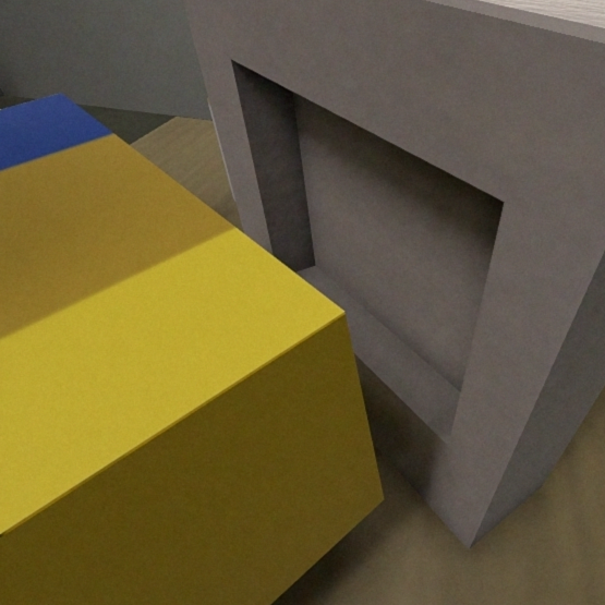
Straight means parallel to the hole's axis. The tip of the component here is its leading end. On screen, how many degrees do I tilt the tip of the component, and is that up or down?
10°, down

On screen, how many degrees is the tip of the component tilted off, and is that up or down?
10°, up

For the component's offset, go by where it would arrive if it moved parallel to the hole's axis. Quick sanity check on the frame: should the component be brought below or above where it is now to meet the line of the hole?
Above

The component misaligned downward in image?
Yes

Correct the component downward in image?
No
